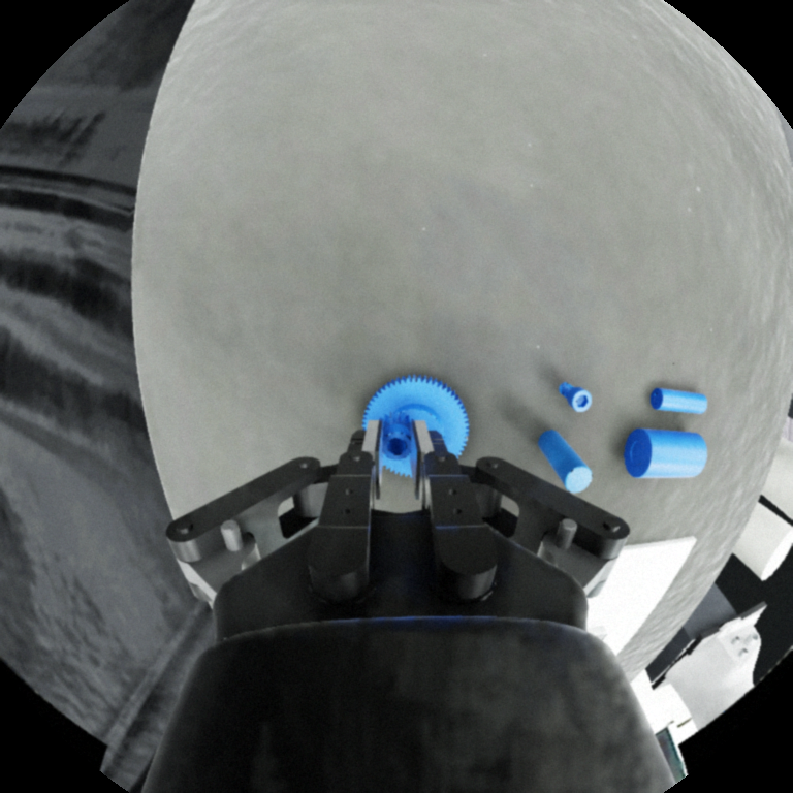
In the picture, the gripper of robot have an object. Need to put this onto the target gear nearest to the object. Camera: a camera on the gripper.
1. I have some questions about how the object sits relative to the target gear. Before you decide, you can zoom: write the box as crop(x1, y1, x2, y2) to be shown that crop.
crop(330, 320, 500, 490)
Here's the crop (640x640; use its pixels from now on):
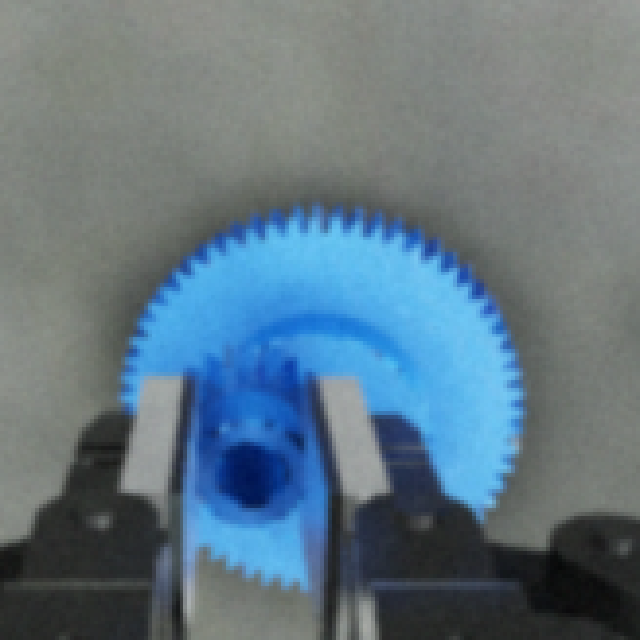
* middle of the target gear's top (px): (316, 442)
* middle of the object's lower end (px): (247, 413)
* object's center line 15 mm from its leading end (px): (250, 458)
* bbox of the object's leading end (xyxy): [170, 341, 324, 482]
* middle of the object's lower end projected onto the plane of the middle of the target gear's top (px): (249, 407)

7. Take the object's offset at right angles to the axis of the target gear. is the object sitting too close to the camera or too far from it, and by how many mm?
too close to the camera, 3.5 mm

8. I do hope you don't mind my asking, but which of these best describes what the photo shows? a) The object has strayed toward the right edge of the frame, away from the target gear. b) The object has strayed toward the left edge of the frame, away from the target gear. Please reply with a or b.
b

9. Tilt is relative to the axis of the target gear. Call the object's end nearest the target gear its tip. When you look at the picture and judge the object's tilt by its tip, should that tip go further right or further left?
The tip should go further right.

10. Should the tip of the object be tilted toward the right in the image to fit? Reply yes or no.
yes
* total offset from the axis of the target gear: 11.0 mm
